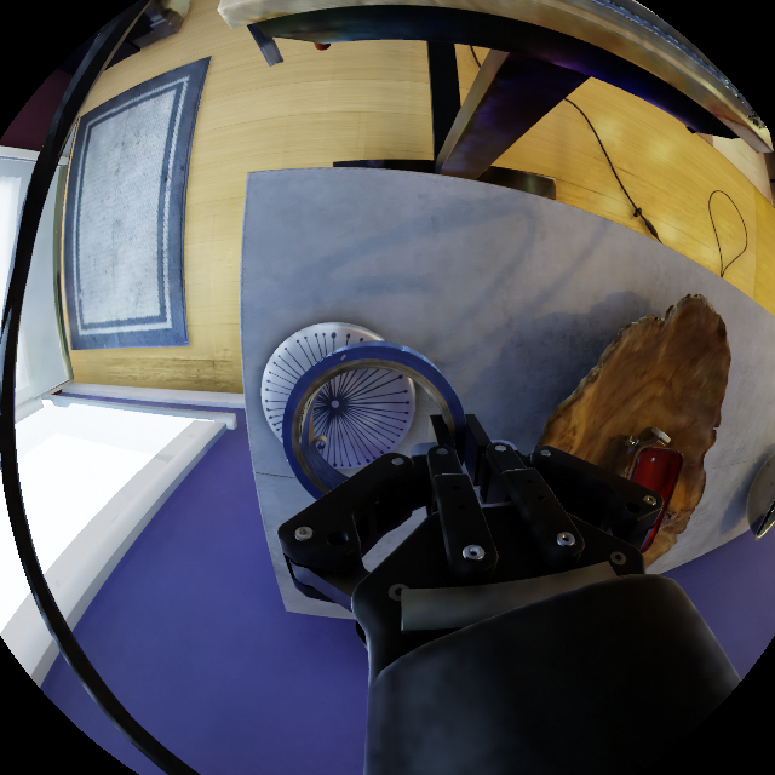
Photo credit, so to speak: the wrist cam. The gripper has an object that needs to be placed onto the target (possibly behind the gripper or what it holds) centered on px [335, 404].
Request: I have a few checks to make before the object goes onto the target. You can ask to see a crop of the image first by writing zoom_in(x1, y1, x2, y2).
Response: zoom_in(190, 230, 610, 650)
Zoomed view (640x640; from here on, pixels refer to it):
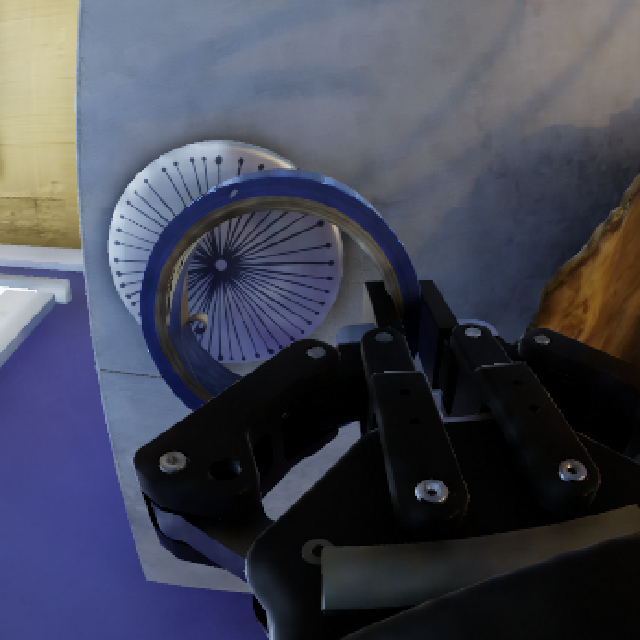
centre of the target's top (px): (221, 265)
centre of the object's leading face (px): (282, 297)
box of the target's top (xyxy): [108, 145, 343, 365]
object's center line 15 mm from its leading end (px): (280, 313)
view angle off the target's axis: 25°
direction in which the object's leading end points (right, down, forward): [0.00, -0.24, 0.97]
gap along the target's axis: 28.8 mm
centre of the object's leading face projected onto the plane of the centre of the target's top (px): (283, 266)
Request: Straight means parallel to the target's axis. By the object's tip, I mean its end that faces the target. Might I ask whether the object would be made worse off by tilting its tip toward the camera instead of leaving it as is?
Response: No
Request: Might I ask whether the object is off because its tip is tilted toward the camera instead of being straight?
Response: No
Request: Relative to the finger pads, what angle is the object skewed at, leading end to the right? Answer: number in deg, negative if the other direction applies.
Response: -1
